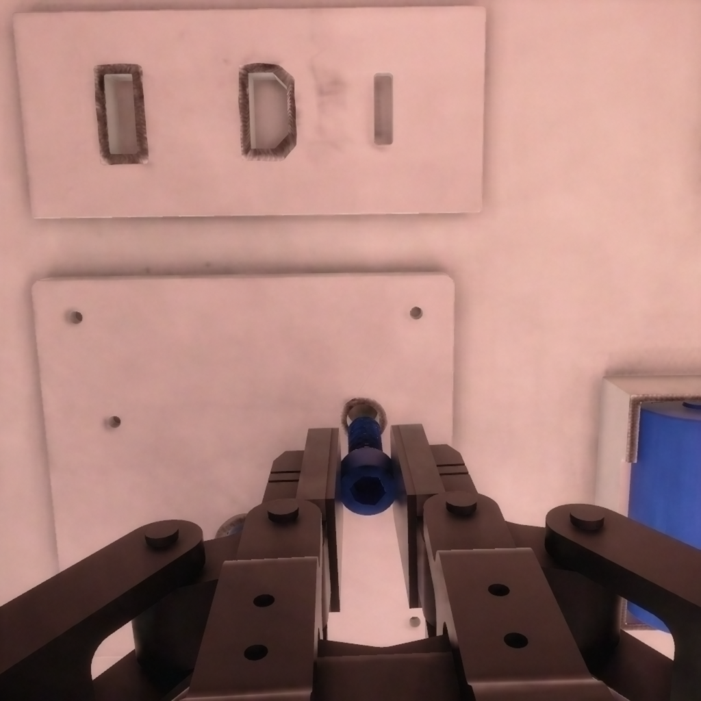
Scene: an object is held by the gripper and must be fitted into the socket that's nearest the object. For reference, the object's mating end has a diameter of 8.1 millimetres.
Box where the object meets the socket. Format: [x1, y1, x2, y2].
[280, 350, 430, 500]
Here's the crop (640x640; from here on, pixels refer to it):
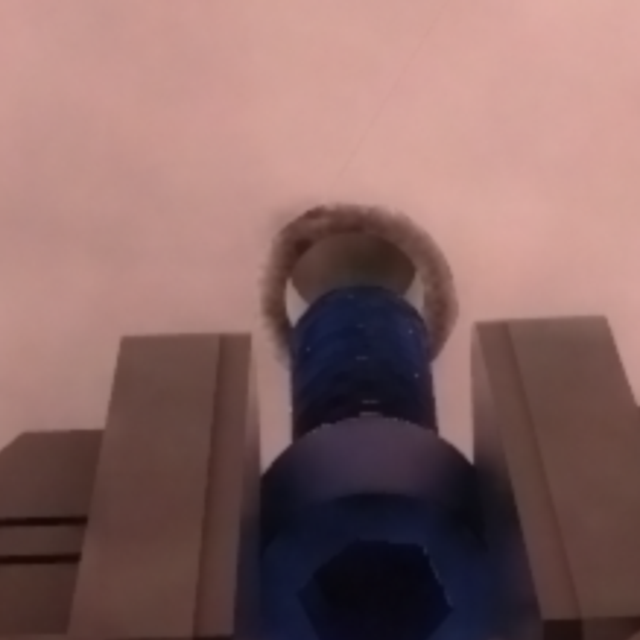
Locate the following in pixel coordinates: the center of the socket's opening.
(354, 298)
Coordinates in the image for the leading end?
(358, 344)
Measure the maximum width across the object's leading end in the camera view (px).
139
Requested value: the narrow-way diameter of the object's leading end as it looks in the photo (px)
124
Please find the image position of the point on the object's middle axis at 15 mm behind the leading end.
(367, 472)
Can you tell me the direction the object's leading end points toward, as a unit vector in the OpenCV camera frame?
[-0.01, -0.35, 0.93]
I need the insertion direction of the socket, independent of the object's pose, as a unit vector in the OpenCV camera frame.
[0.00, -0.19, 0.98]
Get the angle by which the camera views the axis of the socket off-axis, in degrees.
16.8
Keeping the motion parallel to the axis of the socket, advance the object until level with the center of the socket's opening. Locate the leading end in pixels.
(354, 268)
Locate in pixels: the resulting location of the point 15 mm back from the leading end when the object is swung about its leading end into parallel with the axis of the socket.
(364, 429)
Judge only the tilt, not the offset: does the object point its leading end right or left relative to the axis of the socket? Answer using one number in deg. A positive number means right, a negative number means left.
0.0
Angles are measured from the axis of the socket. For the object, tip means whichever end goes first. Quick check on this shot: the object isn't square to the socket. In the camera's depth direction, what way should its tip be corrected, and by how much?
Away from the camera, 9.7°
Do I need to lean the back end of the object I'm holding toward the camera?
Yes.
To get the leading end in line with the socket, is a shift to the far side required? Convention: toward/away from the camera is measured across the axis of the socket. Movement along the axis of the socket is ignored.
Yes
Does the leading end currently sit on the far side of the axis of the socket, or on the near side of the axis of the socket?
Near side
